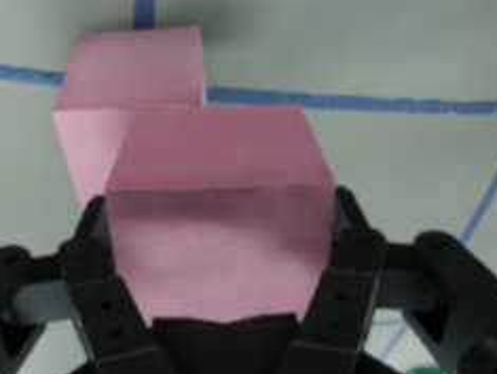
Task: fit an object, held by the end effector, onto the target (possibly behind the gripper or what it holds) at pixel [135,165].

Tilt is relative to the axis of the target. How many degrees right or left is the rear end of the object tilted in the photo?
2° left.

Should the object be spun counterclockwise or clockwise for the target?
Counterclockwise

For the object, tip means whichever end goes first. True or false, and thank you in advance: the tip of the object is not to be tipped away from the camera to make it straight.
True

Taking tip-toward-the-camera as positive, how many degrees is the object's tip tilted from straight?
-16 degrees

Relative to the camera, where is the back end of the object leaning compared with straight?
Toward the camera

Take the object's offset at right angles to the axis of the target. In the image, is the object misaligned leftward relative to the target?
No

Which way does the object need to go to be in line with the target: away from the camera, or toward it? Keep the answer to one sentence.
It needs to go away from the camera.

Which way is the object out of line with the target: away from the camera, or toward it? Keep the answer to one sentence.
It is out of line toward the camera.
